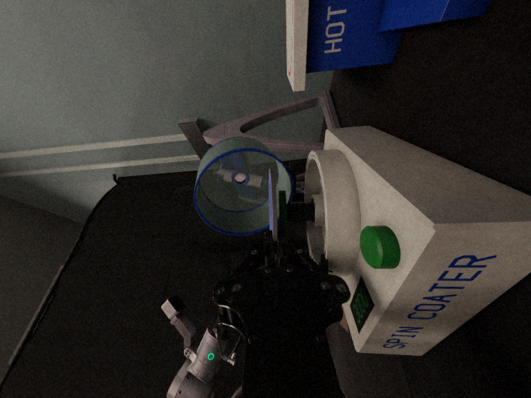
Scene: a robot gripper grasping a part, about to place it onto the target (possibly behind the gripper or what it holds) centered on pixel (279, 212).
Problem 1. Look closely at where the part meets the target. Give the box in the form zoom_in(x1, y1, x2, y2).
zoom_in(210, 150, 360, 300)
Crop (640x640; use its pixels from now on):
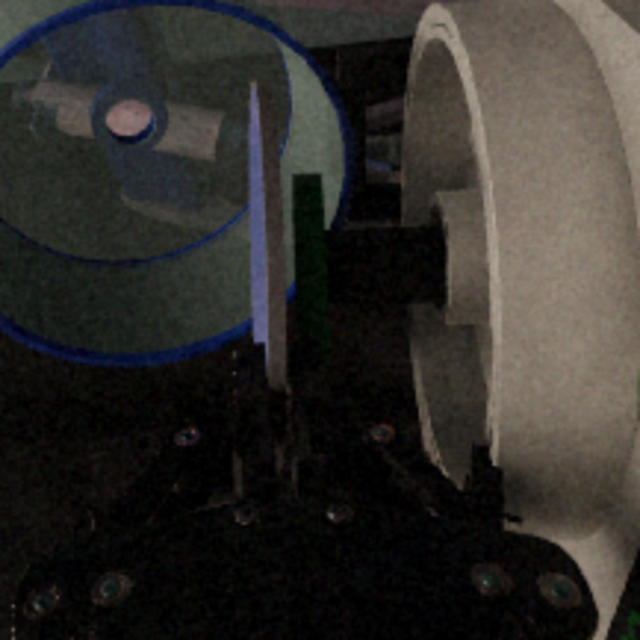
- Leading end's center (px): [270, 271]
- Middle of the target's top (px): [297, 268]
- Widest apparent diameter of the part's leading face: 393 px
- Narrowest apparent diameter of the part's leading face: 23 px
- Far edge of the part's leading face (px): [261, 271]
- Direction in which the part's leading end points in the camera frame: [1.00, -0.03, 0.01]
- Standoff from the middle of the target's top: 7.8 mm
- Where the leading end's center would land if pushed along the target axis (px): [297, 270]
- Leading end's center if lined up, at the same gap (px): [269, 269]

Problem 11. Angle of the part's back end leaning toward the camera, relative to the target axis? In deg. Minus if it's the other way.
7
